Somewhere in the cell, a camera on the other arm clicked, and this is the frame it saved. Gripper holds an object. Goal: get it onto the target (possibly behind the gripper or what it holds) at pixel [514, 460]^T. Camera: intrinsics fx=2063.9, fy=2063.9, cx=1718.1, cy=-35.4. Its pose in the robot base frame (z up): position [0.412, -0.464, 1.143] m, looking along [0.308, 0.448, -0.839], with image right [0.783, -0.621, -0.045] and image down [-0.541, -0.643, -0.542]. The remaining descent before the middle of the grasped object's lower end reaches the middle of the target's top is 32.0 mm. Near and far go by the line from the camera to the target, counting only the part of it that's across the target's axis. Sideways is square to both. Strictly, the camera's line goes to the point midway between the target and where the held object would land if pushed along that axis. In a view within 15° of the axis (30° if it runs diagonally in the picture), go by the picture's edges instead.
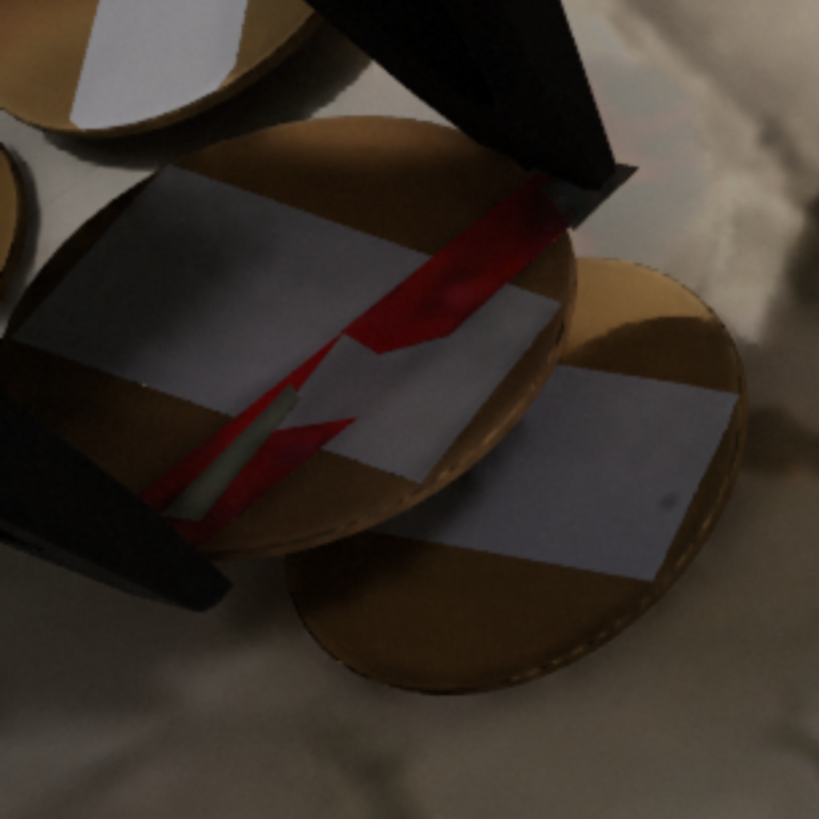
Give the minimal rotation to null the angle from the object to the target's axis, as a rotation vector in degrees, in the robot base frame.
[-3, -15, 0]
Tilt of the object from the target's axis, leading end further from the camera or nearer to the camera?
Further
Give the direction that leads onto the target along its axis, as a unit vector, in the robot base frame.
[0.00, 0.00, -1.00]
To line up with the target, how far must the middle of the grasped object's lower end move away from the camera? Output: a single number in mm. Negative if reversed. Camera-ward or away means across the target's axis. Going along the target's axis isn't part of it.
-9.8
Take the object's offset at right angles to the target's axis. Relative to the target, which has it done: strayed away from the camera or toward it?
away
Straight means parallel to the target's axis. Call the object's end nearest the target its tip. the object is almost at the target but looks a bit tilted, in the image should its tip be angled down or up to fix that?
its tip should be angled up.
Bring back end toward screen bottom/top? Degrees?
Toward screen bottom, 12.5°
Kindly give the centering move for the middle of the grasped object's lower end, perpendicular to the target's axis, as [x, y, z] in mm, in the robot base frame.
[3.9, -8.9, 0.0]
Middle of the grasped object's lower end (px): (300, 326)
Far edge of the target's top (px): (359, 362)
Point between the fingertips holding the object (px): (400, 369)
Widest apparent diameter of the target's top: 516 px
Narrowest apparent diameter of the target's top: 365 px
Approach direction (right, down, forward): [0.04, 0.54, 0.84]
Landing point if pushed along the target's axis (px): (458, 426)
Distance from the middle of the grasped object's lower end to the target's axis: 9.8 mm
